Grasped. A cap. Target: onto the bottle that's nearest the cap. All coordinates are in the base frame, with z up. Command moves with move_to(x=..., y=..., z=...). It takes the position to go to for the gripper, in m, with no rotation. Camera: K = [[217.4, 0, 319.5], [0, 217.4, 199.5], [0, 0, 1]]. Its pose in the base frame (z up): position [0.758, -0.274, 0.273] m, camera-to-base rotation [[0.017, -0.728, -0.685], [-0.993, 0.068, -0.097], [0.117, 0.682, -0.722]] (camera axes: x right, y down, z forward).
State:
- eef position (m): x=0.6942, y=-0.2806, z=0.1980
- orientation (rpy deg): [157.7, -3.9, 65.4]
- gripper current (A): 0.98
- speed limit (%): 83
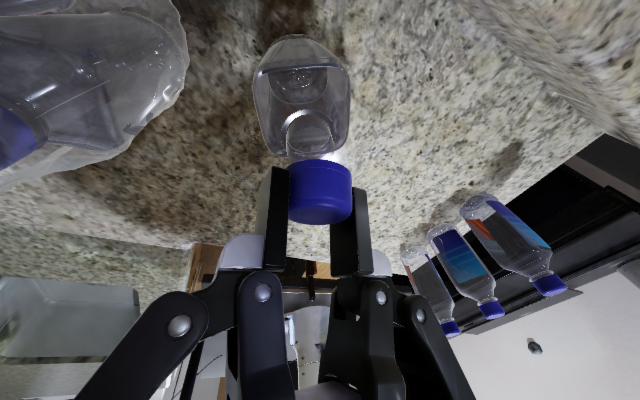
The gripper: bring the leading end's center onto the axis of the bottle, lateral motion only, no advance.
move_to(x=0.6941, y=-0.2799, z=0.1980)
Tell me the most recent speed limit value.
83%
